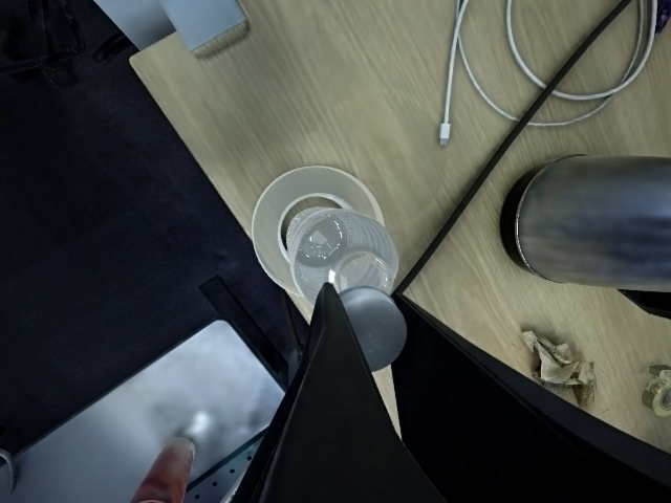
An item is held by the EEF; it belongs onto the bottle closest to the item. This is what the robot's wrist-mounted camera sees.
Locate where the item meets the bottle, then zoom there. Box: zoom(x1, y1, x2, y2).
zoom(250, 200, 430, 380)
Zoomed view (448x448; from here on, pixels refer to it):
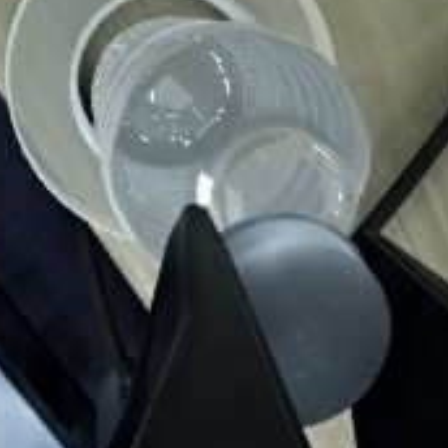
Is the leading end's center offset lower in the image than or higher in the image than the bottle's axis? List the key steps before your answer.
Leading end at [275, 303], bottle at [292, 208]
Gap along the axis ≈ 23.1 mm
Pushed straight on, it lands at [242, 252]
Its miss has a component of 41.4 px toward the bottom of the picture
Scale that way ≈ 5.44 px/mm
Offset = 41.4 / 5.44 = 7.6 mm
=> Lower
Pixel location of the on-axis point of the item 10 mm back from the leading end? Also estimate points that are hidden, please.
[294, 334]
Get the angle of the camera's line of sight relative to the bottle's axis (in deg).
22°
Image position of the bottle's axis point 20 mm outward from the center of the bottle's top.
[329, 243]
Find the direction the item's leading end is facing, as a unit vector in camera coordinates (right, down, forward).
[-0.18, -0.19, 0.97]
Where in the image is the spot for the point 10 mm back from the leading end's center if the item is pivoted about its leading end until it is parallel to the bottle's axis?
[294, 332]
